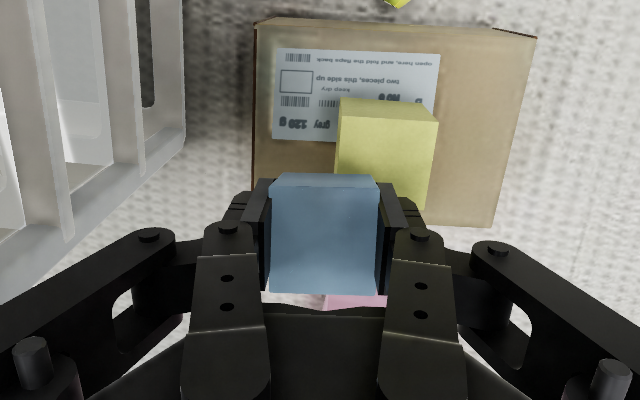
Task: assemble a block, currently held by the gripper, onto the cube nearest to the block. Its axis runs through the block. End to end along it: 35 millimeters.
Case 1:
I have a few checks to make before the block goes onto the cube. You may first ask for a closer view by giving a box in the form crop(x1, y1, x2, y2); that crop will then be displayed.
crop(180, 20, 530, 370)
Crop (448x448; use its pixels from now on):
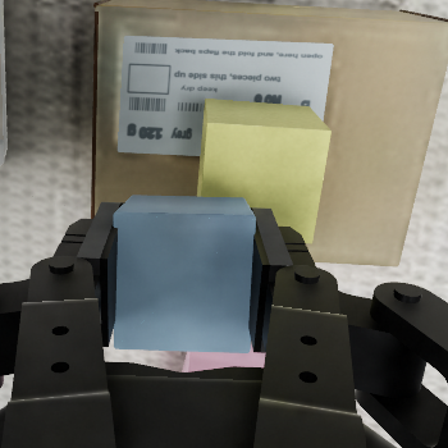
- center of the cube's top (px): x=261, y=185
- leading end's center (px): x=186, y=252
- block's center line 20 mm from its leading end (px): x=184, y=269
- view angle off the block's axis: 12 degrees
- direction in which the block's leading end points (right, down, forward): [0.04, -0.17, 0.98]
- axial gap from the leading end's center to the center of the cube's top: 0.0055 m
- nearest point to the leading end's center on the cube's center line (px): x=263, y=191
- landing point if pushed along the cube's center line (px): x=187, y=245

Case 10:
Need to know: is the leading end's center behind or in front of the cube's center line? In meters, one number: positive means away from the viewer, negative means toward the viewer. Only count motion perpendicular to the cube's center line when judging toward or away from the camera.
0.0177

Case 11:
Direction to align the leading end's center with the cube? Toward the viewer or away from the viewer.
toward

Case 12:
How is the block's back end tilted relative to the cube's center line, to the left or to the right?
right

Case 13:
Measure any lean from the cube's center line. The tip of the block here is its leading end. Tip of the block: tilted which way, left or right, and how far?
2° to the left

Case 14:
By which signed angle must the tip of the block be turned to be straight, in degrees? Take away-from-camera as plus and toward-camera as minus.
-13°

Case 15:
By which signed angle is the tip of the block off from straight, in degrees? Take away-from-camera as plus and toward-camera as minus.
+13°

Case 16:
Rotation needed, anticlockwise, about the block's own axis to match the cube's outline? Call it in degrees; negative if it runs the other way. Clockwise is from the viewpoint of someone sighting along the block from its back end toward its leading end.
-3
